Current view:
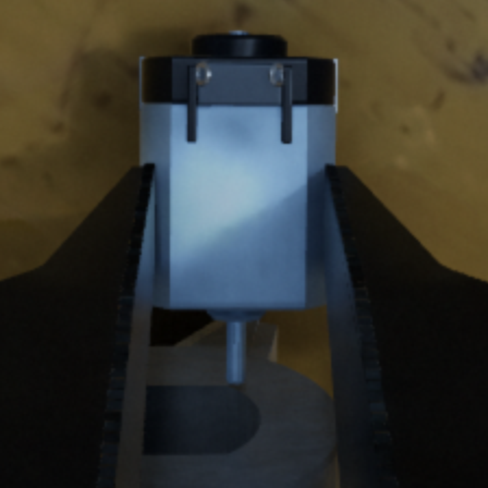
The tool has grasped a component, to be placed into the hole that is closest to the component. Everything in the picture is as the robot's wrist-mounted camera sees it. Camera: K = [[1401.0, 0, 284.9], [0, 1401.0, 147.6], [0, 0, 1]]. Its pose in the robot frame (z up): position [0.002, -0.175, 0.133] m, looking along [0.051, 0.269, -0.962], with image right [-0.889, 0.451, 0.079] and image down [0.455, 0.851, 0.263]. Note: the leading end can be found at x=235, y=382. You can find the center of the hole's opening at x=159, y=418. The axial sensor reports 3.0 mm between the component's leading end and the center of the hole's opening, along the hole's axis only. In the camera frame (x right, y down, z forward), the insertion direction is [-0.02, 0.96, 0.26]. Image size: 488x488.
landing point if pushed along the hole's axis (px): x=235, y=409
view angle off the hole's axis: 64°
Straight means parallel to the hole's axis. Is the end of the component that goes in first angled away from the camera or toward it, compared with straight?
toward
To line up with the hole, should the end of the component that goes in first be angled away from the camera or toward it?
away
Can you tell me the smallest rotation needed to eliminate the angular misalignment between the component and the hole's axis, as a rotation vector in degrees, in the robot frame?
[-12, 6, 1]
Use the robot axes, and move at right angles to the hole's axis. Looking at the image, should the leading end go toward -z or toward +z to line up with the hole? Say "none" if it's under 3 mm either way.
none
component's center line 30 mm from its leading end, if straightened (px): x=238, y=100
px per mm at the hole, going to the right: 9.8
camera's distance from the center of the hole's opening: 14.7 cm
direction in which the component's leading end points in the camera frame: [-0.01, 1.00, 0.03]
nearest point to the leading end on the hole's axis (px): x=159, y=391
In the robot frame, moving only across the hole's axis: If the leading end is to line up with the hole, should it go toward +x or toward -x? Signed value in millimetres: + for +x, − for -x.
7.0
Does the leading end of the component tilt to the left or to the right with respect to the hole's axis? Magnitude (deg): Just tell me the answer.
0°
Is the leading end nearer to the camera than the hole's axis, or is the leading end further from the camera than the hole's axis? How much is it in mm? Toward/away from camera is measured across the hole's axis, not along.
further, 2.0 mm
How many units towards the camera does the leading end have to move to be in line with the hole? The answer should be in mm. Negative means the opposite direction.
2.0
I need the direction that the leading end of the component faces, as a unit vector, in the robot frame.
[0.47, 0.85, 0.24]
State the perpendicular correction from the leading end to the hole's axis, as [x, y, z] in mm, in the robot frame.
[7.0, -3.7, 1.8]
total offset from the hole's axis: 8.1 mm
